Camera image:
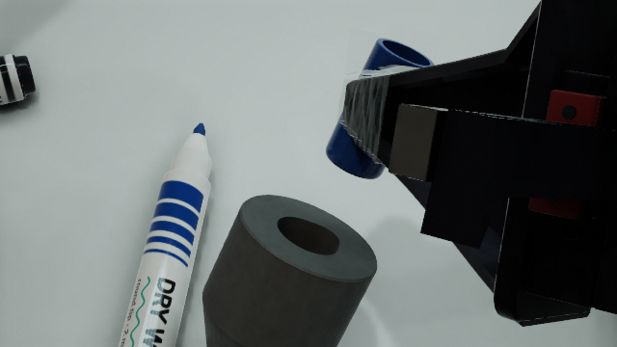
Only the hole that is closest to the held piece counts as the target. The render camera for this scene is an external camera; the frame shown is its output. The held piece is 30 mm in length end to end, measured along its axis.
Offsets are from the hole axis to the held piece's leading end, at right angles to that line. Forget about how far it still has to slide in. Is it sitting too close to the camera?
No

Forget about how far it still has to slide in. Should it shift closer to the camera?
Yes

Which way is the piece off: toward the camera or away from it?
Away from the camera, 5 mm.

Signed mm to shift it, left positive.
2 mm

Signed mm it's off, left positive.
-2 mm

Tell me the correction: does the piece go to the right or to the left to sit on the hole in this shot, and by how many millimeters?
To the left, 2 millimeters
